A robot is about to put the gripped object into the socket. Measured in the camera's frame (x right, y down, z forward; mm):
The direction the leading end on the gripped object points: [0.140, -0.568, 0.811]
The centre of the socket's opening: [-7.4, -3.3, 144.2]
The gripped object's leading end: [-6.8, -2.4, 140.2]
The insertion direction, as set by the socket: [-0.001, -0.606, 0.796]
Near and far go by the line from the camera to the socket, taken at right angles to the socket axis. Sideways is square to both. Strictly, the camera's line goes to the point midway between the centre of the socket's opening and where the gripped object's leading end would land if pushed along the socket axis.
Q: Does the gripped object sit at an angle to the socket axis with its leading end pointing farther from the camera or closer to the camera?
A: farther
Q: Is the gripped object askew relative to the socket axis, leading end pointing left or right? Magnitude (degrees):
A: 8° right
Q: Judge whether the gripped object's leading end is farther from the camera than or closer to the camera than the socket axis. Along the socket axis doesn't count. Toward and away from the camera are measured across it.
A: closer
